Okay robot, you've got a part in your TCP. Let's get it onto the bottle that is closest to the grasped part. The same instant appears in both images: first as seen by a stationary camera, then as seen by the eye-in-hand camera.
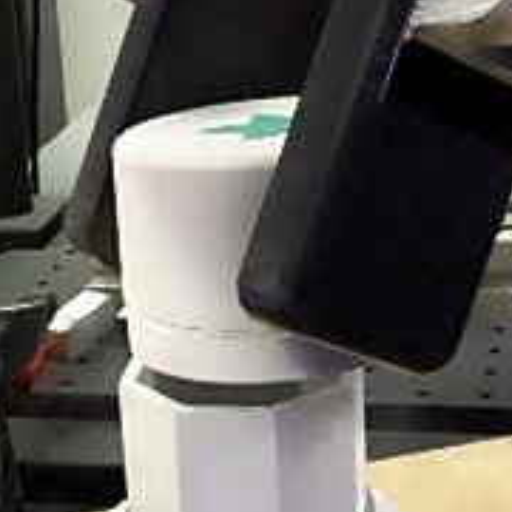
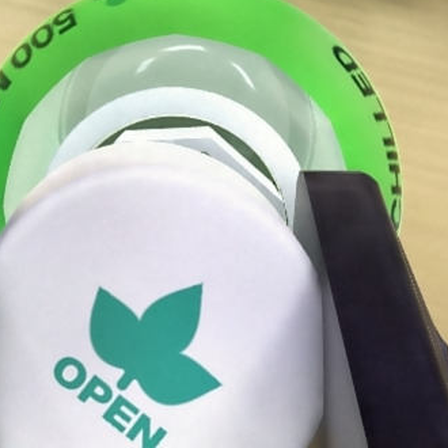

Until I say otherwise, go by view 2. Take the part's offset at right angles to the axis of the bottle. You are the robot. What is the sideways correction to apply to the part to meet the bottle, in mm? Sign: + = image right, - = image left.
+2.4 mm

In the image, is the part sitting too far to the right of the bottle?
No

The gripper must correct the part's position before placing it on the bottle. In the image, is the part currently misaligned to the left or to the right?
To the left

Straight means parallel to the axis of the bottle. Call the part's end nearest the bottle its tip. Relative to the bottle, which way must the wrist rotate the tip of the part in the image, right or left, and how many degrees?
Right, 3 degrees

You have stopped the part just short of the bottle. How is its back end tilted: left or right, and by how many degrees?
Right, 3°

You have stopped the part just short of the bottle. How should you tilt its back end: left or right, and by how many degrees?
Left, 3°

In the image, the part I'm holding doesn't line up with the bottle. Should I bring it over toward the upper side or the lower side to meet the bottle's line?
upper

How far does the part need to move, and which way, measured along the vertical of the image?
3.3 mm toward the top
